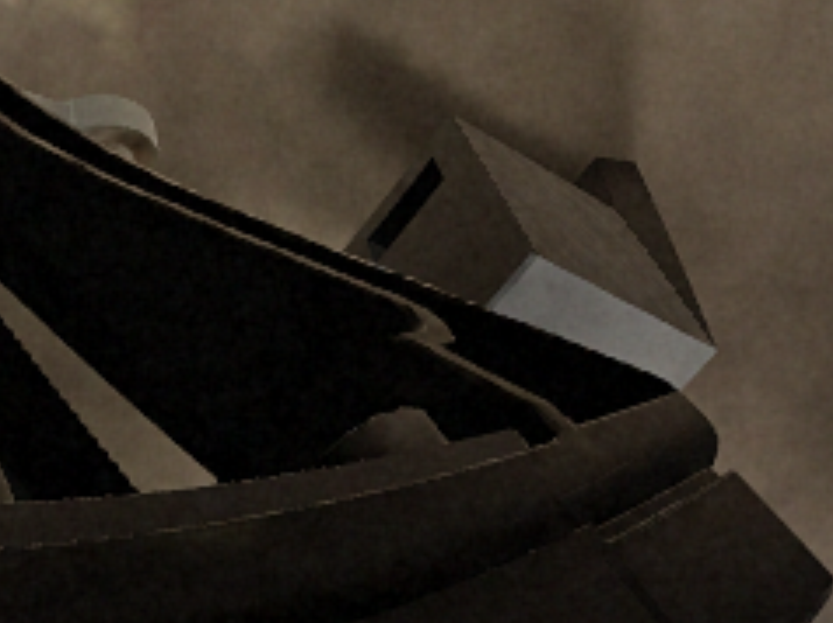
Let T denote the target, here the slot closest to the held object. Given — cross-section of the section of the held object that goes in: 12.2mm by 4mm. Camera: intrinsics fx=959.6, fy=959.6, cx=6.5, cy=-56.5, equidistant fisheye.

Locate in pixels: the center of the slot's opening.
[404, 210]
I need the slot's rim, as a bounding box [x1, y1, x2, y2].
[366, 156, 444, 264]
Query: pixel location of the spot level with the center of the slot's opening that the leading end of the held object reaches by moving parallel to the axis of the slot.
[382, 279]
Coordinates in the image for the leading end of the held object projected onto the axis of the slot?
[178, 91]
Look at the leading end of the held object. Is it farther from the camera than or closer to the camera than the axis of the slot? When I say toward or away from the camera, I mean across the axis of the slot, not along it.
Closer
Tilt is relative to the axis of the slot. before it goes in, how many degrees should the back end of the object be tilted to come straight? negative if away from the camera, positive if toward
-13.8°
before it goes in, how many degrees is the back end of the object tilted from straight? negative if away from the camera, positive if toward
+13.8°
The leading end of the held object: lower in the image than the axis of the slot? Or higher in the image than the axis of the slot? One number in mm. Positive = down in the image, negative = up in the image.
8.2
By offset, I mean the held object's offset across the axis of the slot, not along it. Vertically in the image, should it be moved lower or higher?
Higher
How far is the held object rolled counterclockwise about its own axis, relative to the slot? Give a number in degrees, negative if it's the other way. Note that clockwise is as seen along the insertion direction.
-15.5
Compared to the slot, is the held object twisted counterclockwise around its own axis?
No
